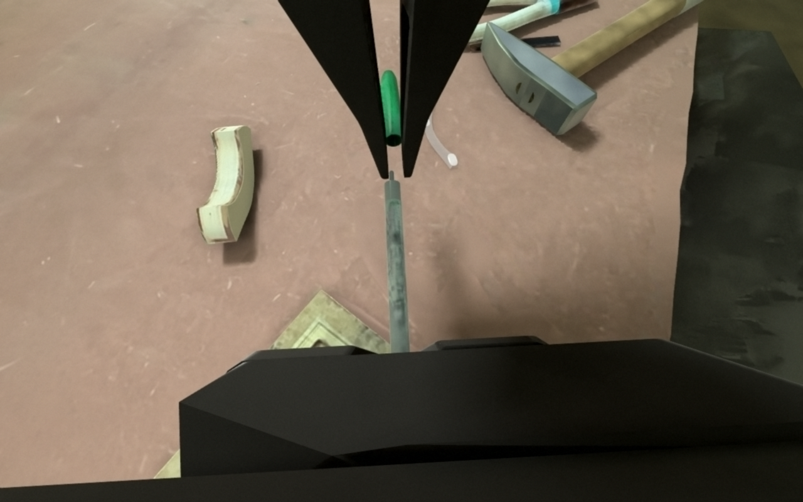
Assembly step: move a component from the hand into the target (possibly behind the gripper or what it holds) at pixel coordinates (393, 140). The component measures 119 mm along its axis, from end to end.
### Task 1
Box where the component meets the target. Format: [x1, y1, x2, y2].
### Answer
[310, 100, 470, 260]
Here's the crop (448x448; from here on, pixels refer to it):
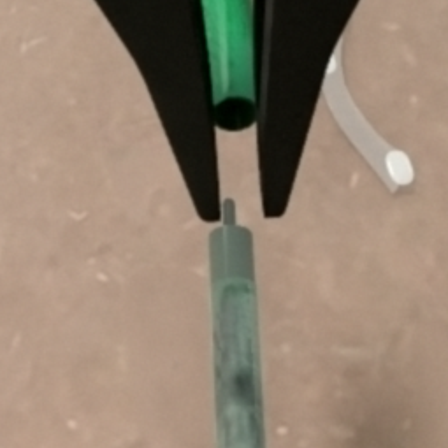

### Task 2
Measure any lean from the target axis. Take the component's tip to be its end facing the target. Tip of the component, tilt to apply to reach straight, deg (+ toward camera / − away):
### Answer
-4°

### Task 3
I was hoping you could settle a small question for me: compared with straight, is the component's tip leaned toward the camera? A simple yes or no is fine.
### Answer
Yes

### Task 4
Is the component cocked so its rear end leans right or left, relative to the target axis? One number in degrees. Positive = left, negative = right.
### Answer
1

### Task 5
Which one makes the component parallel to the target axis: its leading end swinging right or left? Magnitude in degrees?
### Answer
Left, 1°

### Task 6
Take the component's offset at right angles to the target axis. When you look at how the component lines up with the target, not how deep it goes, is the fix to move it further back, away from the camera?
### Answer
Yes

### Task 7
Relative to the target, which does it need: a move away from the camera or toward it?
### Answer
away
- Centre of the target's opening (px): (234, 114)
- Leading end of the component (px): (228, 198)
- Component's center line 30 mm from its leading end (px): (236, 367)
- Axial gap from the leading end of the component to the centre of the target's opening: 18.3 mm
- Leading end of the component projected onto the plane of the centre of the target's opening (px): (222, 112)
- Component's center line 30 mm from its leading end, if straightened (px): (240, 361)
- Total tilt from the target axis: 4°
